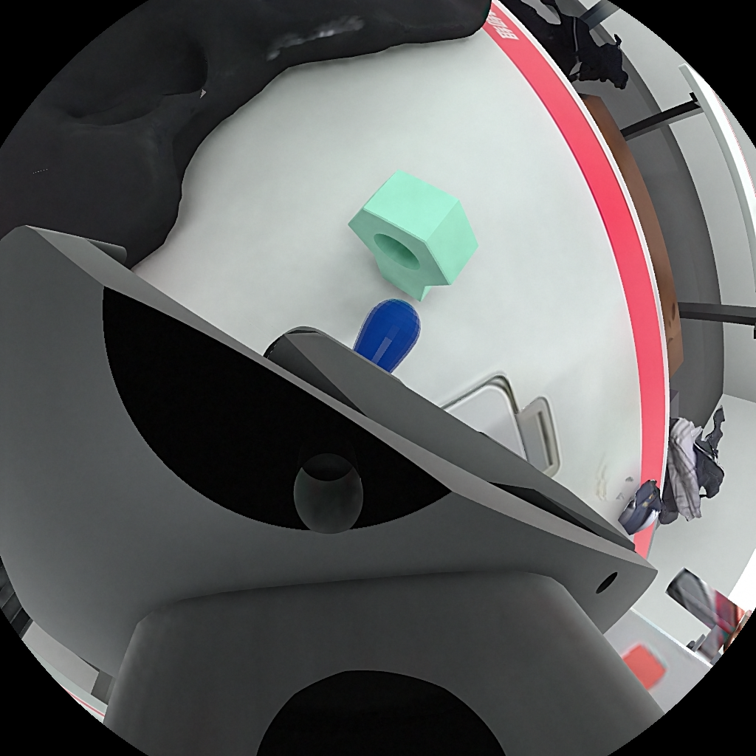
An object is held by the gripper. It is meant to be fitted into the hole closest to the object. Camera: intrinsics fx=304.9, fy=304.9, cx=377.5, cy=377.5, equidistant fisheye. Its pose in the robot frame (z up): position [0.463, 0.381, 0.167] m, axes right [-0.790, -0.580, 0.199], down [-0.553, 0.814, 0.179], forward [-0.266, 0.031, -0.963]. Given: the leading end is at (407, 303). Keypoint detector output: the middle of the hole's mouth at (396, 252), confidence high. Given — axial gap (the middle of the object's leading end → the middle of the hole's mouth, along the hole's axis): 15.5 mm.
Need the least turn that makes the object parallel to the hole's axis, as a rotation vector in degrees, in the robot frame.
[-1, 0, -4]

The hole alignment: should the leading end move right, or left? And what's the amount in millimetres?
15.2 mm left

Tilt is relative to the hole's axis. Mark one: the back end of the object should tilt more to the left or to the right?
left

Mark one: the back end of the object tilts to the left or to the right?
right

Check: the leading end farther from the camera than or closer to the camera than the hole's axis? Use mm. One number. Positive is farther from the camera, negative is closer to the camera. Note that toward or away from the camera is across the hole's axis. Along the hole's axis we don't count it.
-3.6

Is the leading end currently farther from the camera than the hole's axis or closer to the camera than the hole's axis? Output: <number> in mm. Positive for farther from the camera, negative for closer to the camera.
-3.6

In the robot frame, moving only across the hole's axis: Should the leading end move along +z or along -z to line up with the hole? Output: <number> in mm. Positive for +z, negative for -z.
-5.7

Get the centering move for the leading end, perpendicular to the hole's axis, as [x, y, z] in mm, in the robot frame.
[14.5, 0.0, -5.7]

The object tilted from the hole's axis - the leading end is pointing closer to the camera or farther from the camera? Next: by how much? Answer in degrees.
1° farther
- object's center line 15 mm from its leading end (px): (386, 336)
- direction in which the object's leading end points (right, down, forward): [0.51, -0.86, -0.03]
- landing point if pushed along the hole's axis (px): (429, 272)
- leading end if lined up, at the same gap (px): (373, 281)
